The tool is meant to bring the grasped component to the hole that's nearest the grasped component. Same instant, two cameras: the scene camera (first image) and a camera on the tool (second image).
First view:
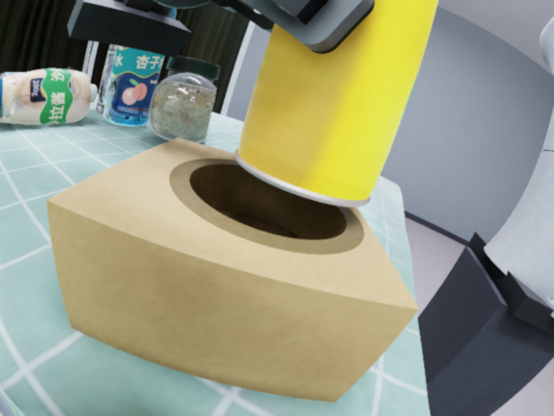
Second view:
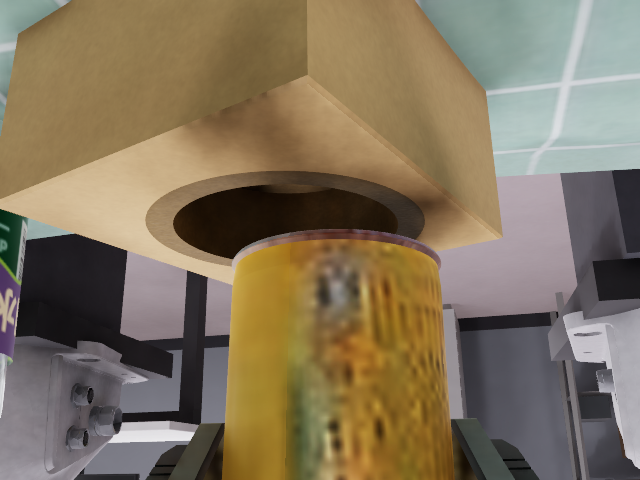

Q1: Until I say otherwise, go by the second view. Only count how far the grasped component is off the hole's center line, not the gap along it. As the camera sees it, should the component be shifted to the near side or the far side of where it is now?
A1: the near side

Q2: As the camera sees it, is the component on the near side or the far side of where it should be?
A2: the far side

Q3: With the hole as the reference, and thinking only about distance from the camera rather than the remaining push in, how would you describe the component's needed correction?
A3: Closer to the camera

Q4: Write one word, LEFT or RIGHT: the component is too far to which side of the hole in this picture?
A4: RIGHT

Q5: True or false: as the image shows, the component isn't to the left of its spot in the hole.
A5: True

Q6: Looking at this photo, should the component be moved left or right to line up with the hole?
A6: It should be moved left.
